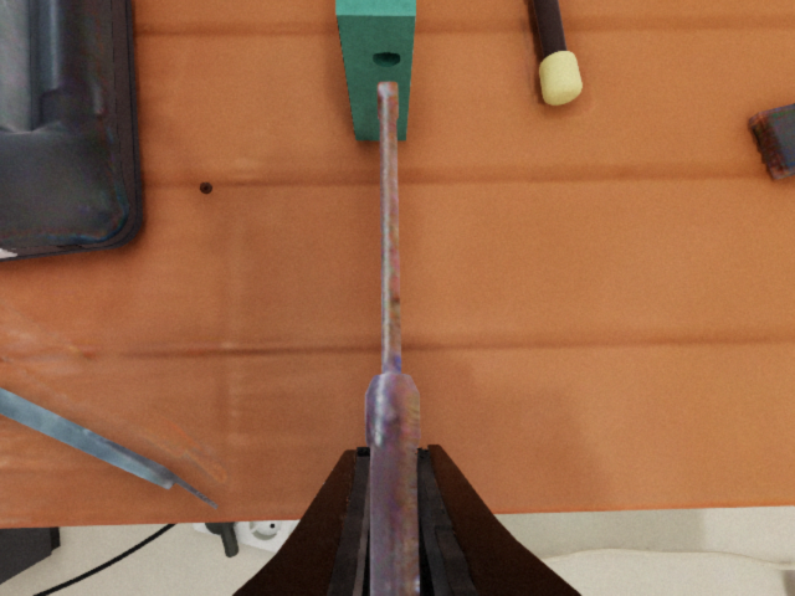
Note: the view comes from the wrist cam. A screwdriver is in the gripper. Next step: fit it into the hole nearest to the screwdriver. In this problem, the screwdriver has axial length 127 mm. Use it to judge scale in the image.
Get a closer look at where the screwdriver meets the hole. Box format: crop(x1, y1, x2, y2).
crop(280, 0, 460, 180)
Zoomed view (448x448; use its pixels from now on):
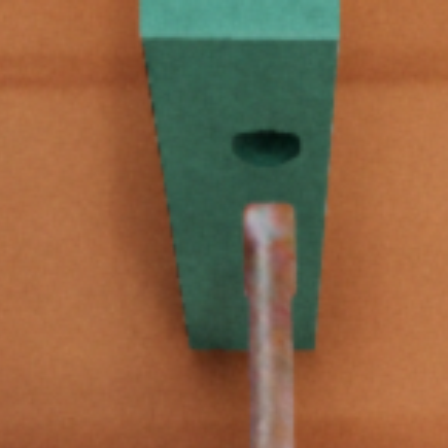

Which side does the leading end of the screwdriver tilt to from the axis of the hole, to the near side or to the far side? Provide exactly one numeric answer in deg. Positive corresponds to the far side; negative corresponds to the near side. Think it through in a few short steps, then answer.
Leading end at [268, 209]
20 mm back along its center line: [271, 384]
If it were straight, that would be at [269, 396]
The difference has a component of 10.4 px to the near side
At about 4.44 px/mm, that's 10.4 / 4.44 = 2.3 mm
Its back end leans asin(2.3 / 20) = 7° that way, so its leading end points to the far side
Final answer: 7

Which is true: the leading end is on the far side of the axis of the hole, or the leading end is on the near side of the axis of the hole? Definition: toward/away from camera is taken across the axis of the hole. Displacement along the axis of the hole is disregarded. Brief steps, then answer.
Leading end at [268, 209], hole at [266, 149]
Gap along the axis ≈ 7.6 mm
Pushed straight in, it lands at [268, 139]
Its miss has a component of 9.7 px to the near side
Scale that way ≈ 6.31 px/mm
Offset = 9.7 / 6.31 = 1.5 mm
Final answer: near side

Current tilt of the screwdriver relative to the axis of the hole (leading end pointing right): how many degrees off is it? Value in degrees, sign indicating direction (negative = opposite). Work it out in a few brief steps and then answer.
Leading end at [268, 209]
20 mm back along its center line: [271, 384]
If it were straight, that would be at [269, 396]
The difference has a component of 1.9 px right
At about 10.15 px/mm, that's 1.9 / 10.15 = 0.2 mm
Its back end leans asin(0.2 / 20) = 1° that way, so its leading end points left
Final answer: -1

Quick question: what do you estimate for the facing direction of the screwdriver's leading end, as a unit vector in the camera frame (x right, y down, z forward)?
[-0.02, -0.97, 0.24]

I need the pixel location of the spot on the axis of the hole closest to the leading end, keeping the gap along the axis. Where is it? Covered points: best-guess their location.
[266, 217]
